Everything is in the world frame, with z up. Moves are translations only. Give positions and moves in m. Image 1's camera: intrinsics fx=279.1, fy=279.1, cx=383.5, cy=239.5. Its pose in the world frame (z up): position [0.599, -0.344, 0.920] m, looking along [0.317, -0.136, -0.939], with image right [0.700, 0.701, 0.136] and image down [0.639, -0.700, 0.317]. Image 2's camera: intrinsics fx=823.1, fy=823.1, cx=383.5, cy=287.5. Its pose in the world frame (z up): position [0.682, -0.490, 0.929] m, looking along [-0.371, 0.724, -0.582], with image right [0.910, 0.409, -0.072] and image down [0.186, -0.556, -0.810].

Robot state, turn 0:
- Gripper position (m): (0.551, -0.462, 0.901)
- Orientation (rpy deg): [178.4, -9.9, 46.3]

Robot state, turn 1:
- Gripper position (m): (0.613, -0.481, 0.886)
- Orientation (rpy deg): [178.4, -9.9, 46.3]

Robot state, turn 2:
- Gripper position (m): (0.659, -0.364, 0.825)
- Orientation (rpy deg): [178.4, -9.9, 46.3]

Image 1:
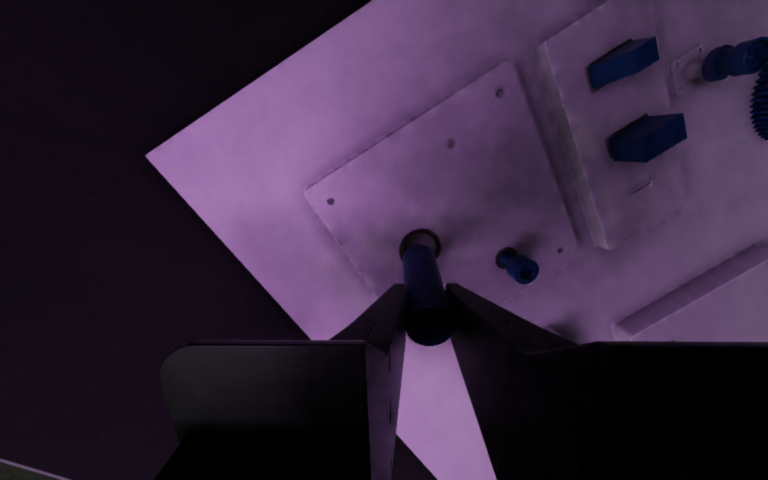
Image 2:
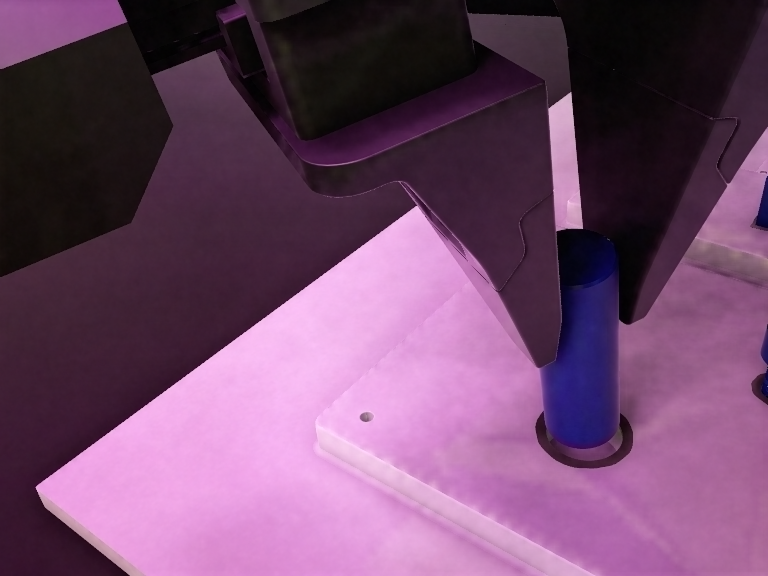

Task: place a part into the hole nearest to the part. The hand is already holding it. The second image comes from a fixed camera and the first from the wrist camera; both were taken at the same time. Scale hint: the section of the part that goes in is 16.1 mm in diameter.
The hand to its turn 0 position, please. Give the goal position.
(0.551, -0.462, 0.901)
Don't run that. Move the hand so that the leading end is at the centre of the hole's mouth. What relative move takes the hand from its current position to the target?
(0.000, 0.003, -0.007)
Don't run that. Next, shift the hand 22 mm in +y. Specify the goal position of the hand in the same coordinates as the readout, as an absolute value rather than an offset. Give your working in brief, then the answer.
Now at (0.659, -0.364, 0.825)
Move by (0.000, 0.022, 0.000)
x: 0.659 + 0.000 = 0.659
y: -0.364 + 0.022 = -0.342
z: 0.825 + 0.000 = 0.825
Answer: (0.659, -0.342, 0.825)
